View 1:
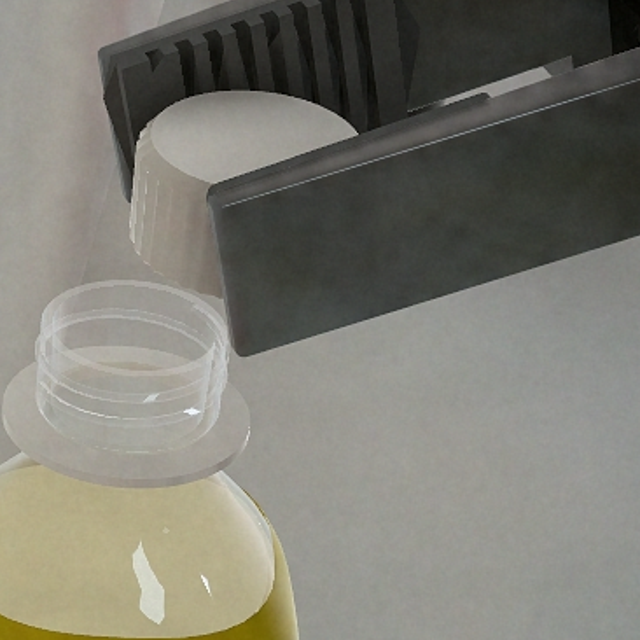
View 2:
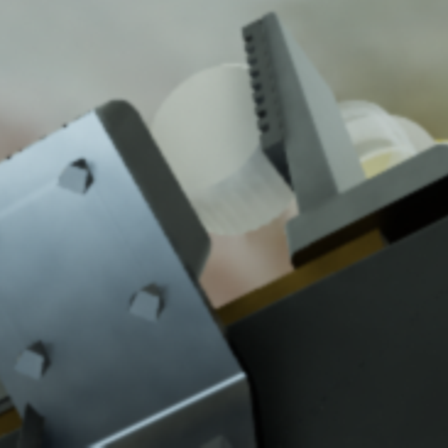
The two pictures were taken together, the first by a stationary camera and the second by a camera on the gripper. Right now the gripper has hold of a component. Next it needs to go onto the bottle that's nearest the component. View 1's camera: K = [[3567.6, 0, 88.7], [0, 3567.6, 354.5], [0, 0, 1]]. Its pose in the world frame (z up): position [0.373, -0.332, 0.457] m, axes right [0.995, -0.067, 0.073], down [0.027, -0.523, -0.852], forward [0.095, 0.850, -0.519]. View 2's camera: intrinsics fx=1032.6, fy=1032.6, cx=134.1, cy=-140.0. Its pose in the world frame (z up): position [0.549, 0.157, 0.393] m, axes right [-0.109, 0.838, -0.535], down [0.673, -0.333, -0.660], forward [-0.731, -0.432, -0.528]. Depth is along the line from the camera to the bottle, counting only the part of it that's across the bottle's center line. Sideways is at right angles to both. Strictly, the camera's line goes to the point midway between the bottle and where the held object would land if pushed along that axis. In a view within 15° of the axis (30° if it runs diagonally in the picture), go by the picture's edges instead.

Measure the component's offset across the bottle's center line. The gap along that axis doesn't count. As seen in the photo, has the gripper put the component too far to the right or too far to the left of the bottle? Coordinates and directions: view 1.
It has put it too far to the right.
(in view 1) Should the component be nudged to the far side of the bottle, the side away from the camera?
Yes
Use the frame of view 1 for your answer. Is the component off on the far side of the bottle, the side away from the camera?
No
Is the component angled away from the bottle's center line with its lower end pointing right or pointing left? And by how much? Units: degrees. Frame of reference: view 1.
0°
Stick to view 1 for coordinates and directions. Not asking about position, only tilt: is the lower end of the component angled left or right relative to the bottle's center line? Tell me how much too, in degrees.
0°
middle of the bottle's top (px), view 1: (134, 327)
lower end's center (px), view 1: (246, 244)
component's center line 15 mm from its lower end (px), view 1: (256, 142)
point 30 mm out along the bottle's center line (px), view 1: (152, 130)
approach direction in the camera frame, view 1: [-0.07, 0.85, 0.52]
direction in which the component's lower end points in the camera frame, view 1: [-0.06, 0.85, 0.52]
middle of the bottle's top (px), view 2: (343, 151)
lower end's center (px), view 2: (245, 165)
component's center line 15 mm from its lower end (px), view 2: (207, 125)
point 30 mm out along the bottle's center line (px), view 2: (278, 74)
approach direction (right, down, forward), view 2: [0.53, 0.66, 0.53]
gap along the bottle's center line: 20.3 mm
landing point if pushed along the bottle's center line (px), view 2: (291, 214)
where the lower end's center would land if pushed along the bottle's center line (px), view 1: (231, 377)
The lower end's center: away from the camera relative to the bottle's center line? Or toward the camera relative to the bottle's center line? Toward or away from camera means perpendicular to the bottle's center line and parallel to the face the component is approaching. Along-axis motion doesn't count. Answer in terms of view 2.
toward
